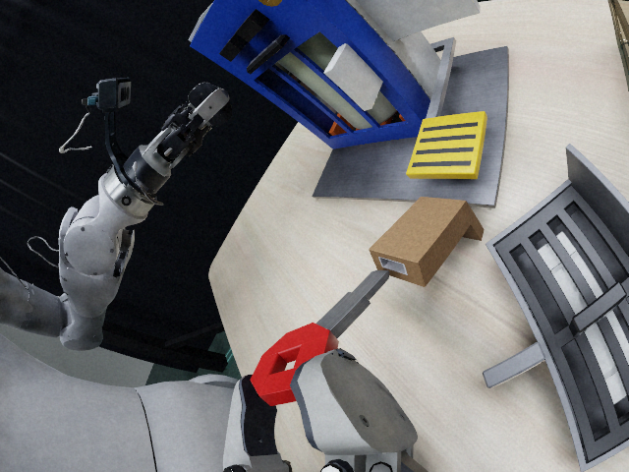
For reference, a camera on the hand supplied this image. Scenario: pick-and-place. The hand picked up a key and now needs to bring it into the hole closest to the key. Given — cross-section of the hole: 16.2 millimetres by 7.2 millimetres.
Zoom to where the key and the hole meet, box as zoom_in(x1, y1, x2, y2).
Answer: zoom_in(310, 230, 440, 360)
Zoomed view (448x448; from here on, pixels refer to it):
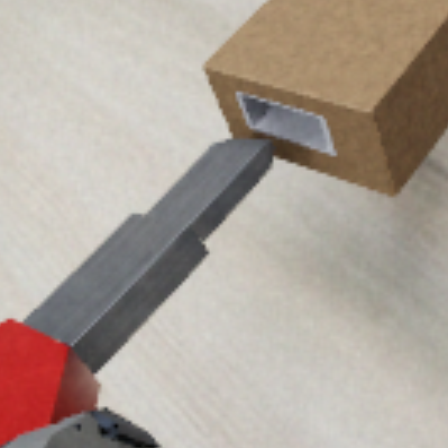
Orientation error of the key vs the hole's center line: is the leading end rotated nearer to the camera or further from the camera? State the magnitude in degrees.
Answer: 0 degrees
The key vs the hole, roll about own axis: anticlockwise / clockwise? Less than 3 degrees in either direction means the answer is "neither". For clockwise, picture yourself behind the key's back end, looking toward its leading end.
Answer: anticlockwise
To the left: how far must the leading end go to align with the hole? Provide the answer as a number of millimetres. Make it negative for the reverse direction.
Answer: -1.5
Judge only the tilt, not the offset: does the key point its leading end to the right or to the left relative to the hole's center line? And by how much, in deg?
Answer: left, 1 degree
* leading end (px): [253, 142]
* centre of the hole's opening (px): [284, 122]
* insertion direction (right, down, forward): [0.71, -0.59, 0.37]
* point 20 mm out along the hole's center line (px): [202, 211]
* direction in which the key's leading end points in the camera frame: [0.71, -0.60, 0.37]
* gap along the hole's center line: 6.1 mm
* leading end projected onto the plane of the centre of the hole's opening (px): [277, 116]
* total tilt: 1 degree
